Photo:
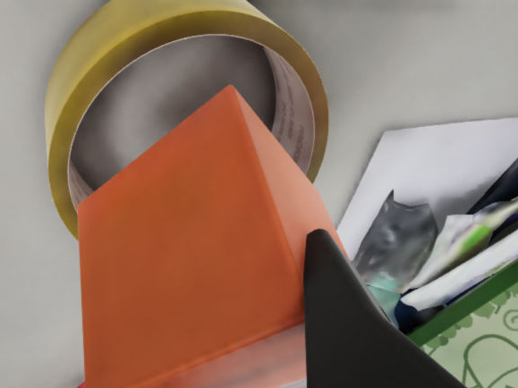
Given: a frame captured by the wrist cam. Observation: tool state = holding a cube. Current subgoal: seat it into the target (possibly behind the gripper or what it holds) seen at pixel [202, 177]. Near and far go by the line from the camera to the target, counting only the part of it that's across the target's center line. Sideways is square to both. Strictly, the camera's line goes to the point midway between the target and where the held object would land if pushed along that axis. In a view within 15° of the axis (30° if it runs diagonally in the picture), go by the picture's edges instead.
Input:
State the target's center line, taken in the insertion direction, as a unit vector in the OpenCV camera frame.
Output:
[-0.30, -0.69, 0.65]
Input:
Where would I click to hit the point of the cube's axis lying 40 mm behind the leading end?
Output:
(247, 334)
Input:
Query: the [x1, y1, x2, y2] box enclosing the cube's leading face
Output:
[75, 80, 320, 259]
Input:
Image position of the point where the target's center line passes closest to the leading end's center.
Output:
(215, 203)
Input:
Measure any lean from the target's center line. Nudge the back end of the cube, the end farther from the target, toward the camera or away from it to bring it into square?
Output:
Toward the camera
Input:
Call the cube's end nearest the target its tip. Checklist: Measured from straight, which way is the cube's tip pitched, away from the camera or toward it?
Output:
The tip is pitched 12° toward the camera.
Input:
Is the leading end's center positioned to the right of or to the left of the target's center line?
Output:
left
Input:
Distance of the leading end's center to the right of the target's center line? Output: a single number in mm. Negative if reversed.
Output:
-0.8
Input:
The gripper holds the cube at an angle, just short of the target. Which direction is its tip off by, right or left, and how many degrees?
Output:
Right, 9 degrees
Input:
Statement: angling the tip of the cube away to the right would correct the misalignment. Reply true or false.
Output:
false
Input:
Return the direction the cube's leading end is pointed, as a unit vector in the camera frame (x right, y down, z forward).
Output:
[-0.22, -0.85, 0.47]
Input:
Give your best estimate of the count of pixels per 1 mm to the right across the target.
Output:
3.3
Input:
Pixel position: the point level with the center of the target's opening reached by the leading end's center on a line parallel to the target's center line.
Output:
(196, 170)
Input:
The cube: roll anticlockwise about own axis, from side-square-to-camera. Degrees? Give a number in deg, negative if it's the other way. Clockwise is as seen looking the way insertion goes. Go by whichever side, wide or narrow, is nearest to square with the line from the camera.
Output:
27
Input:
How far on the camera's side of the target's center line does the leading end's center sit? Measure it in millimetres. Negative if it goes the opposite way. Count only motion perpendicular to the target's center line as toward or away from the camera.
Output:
3.5
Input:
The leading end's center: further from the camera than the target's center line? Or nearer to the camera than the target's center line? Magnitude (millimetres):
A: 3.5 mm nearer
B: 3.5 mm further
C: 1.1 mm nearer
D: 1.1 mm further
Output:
A
